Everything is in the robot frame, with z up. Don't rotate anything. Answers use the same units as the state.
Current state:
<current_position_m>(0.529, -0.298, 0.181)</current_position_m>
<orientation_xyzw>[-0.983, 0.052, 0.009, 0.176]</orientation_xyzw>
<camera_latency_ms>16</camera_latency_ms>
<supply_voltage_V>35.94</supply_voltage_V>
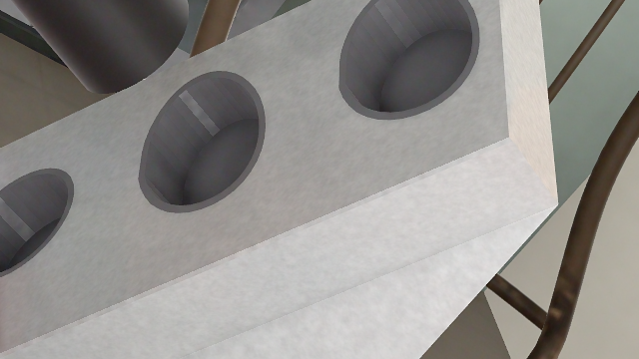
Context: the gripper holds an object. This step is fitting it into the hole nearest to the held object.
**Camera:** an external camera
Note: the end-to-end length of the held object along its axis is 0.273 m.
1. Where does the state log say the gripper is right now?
(0.529, -0.298, 0.181)
